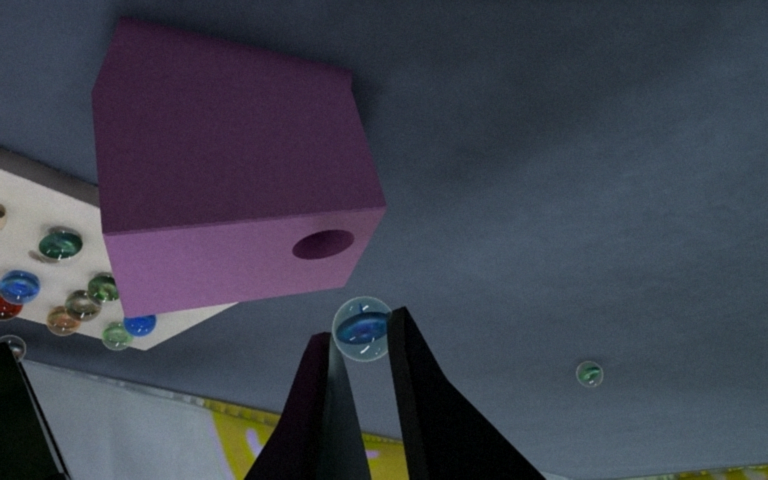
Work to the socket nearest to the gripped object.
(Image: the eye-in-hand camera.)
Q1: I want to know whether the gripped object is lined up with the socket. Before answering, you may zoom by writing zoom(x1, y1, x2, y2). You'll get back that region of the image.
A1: zoom(230, 200, 420, 390)
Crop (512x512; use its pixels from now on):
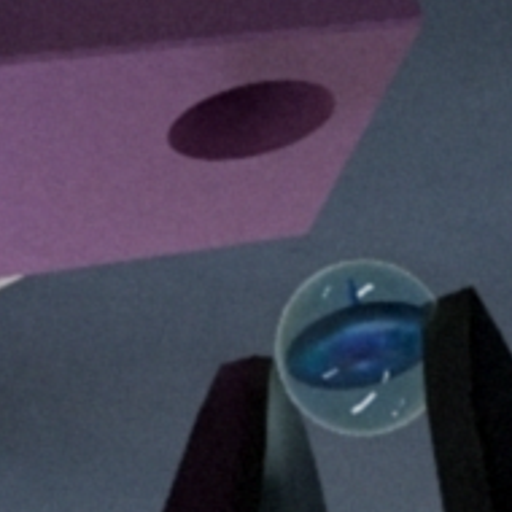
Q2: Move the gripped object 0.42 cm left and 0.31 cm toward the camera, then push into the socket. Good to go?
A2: No. Tilt the gripped object's rear end 15.6° away from the camera, pivoting on its leading end. Then make that move, and slide it straight in.
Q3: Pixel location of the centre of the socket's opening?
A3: (252, 121)
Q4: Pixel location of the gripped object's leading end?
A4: (344, 277)
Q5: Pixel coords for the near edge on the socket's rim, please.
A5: (241, 85)
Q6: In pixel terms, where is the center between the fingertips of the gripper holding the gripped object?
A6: (399, 446)
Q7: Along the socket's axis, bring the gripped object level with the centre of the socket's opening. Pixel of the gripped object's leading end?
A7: (304, 123)
